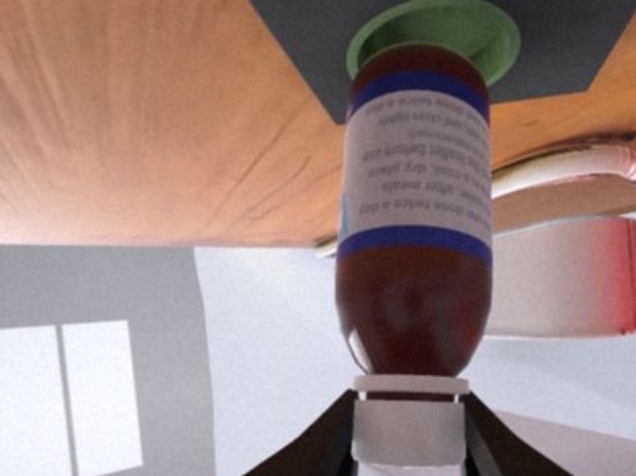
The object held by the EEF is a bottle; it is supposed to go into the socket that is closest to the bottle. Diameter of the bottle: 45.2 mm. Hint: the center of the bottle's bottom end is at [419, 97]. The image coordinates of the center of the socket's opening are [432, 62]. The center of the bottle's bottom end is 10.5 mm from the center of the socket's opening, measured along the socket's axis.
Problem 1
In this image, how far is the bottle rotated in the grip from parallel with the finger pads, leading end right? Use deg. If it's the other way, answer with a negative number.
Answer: 2
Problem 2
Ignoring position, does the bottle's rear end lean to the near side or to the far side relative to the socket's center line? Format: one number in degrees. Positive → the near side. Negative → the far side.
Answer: 15
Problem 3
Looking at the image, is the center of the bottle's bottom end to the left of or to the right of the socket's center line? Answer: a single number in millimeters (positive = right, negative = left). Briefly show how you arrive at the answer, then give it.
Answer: Leading end at [419, 97], socket at [432, 62]
Gap along the axis ≈ 10.5 mm
Pushed straight in, it lands at [416, 64]
Its miss has a component of 15.9 px left
Scale that way ≈ 3.1 px/mm
Offset = 15.9 / 3.1 = 5.1 mm
=> -5.1
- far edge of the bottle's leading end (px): [422, 140]
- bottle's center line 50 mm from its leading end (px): [414, 240]
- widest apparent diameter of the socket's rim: 153 px
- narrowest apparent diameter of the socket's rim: 93 px
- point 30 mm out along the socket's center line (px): [439, 156]
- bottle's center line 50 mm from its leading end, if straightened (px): [430, 251]
